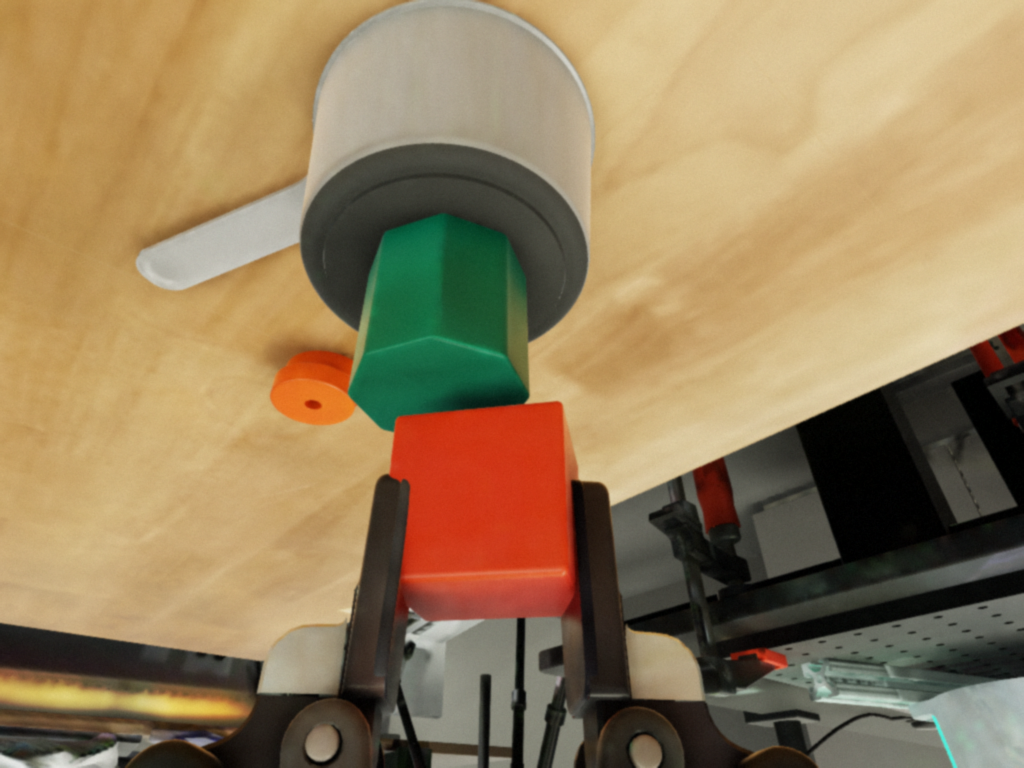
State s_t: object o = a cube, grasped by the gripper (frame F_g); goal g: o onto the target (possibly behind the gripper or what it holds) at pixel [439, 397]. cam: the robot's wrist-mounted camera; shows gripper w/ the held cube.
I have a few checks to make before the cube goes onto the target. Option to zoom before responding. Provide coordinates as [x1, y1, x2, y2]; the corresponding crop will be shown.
[250, 208, 810, 768]
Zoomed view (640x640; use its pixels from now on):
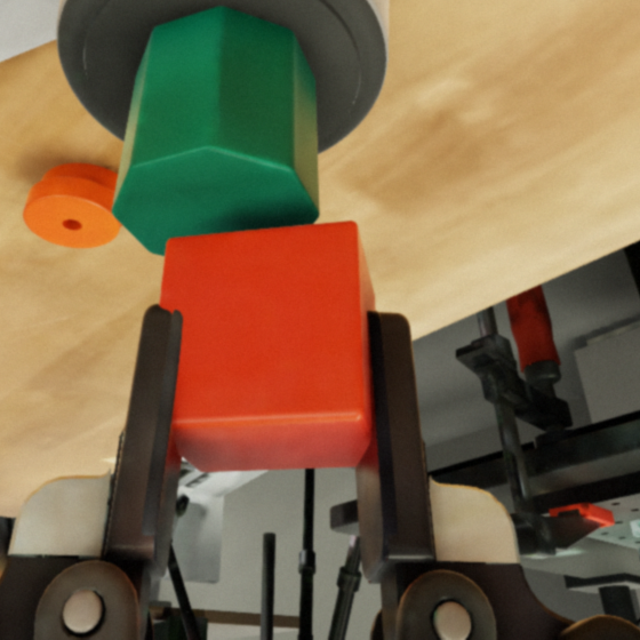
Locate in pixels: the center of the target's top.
[216, 216]
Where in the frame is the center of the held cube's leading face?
[277, 265]
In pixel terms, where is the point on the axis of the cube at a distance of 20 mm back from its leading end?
[274, 370]
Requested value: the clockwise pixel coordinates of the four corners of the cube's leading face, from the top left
[164, 234], [358, 215], [375, 293], [212, 305]
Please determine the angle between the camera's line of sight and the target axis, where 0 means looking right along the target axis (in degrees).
55.2°
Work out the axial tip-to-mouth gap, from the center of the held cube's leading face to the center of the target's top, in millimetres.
11 mm
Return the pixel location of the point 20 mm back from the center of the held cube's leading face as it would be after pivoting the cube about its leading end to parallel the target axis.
[275, 369]
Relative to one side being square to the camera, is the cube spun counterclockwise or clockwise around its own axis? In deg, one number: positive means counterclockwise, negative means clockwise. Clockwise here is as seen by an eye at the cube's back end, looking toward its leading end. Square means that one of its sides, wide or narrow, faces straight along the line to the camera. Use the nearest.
12.9
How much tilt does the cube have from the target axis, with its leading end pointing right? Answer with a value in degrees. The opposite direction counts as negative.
0.6
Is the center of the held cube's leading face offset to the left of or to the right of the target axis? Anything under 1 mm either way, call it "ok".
Right
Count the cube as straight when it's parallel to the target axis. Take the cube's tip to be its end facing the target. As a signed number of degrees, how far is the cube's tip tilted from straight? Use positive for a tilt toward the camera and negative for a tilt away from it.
+2.4°
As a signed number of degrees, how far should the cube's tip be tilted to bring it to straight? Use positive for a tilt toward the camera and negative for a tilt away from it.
-2.4°
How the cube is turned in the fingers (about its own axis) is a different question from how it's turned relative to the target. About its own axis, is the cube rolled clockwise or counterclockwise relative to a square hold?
Counterclockwise
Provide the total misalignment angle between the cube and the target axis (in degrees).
2.5°
